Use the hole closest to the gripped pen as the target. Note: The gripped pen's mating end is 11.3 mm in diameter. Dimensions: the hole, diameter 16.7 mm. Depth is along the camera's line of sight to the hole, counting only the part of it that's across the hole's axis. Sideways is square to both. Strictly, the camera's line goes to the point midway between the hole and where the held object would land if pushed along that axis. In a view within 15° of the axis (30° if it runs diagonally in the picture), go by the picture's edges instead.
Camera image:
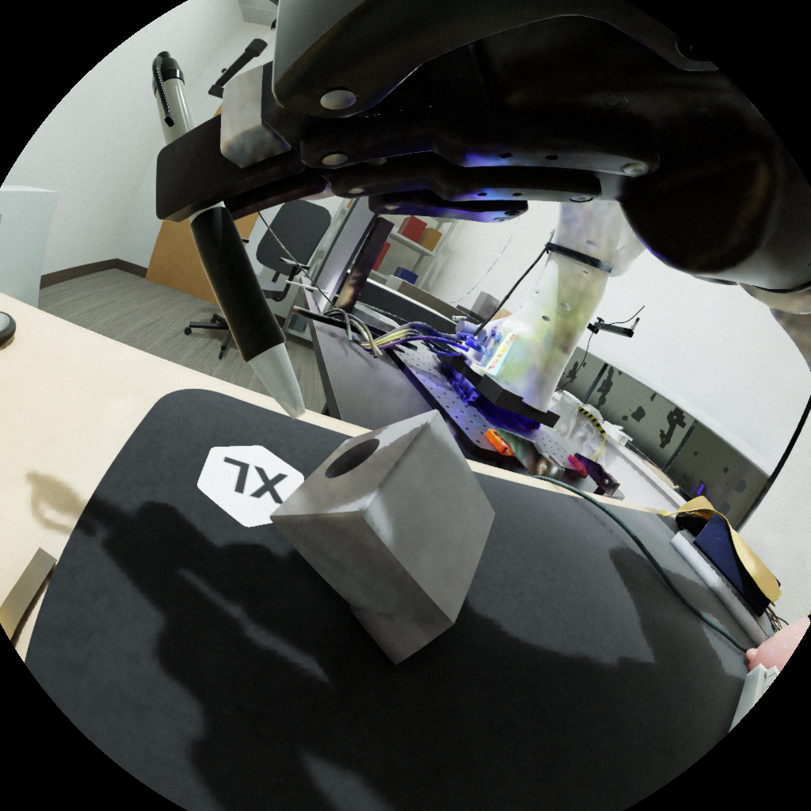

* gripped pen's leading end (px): [299, 415]
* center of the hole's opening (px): [351, 457]
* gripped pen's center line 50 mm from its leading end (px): [215, 236]
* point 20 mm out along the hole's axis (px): [308, 391]
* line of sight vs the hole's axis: 74°
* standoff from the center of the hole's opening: 16.2 mm
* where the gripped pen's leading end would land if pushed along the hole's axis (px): [336, 469]
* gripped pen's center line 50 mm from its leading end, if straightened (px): [204, 248]
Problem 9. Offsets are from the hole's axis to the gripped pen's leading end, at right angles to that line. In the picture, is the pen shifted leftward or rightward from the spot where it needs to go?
It's shifted leftward.
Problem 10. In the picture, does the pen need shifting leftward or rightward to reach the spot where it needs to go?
It needs shifting rightward.
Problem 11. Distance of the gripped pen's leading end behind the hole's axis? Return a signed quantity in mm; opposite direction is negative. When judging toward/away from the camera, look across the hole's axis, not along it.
-1.1
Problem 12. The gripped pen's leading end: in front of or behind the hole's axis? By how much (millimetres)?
in front, 1.1 mm
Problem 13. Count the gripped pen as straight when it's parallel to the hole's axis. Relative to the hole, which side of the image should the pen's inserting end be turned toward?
Right
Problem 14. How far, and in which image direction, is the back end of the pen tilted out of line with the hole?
4° to the right
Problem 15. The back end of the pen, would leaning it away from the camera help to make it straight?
Yes
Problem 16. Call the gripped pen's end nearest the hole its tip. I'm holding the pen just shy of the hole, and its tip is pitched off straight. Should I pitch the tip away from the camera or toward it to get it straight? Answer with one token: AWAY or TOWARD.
TOWARD
